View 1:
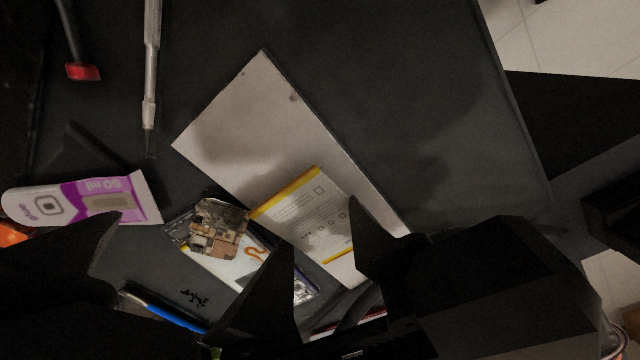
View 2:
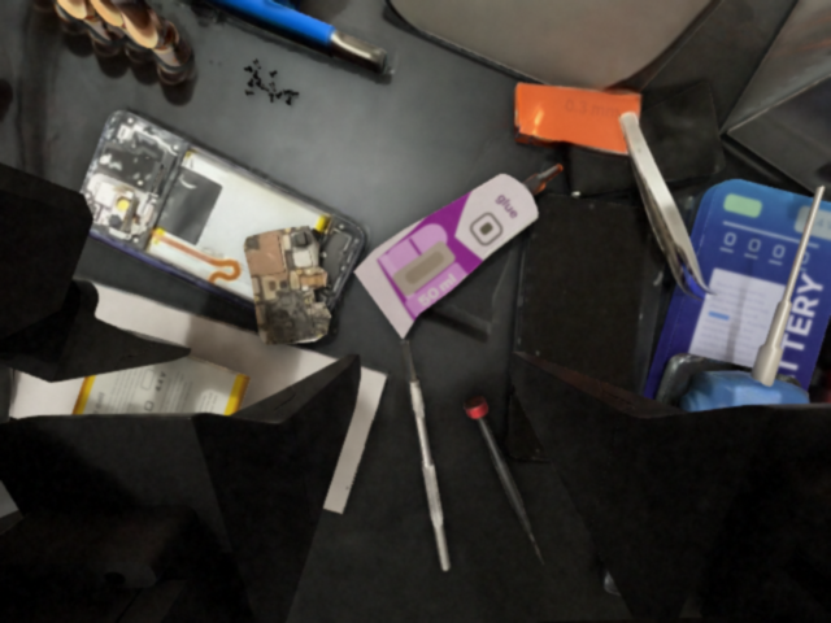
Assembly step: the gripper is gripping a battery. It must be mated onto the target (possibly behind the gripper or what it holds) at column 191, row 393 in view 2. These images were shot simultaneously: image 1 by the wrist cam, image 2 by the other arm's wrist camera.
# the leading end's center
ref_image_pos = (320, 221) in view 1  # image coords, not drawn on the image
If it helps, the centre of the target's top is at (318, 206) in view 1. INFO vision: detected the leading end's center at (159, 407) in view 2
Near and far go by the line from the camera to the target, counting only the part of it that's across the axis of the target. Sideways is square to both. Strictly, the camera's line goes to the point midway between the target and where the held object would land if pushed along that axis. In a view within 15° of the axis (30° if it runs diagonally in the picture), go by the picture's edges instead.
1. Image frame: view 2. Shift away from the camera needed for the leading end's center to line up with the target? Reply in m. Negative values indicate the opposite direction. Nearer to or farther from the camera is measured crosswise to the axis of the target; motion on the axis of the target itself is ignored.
-0.001
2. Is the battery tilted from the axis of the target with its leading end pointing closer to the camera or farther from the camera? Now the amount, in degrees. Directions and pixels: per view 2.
closer, 3°
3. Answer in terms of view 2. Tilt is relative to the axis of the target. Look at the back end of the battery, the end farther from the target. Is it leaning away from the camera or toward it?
Away
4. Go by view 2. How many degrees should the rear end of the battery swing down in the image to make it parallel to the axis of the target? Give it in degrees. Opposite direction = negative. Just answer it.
8
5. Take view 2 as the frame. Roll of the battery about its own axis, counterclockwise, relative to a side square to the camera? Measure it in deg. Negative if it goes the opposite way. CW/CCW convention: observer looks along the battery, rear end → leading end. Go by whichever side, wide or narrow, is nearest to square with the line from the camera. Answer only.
-33
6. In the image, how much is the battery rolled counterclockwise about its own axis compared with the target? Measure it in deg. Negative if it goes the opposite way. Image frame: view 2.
1
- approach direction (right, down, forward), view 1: [-0.03, -0.49, 0.87]
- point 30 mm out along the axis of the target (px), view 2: (142, 413)
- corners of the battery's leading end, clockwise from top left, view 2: (110, 326), (252, 376), (212, 495), (71, 437)
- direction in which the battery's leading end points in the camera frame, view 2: [0.08, 0.06, 0.99]
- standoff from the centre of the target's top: 0.020 m
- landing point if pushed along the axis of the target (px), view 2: (190, 394)
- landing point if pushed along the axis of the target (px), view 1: (319, 206)
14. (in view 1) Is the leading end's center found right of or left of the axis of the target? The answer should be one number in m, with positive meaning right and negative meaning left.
0.001
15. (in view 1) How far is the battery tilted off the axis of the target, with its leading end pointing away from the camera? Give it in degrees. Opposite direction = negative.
-8
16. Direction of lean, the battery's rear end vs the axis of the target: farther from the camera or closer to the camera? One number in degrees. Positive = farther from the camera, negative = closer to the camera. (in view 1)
8
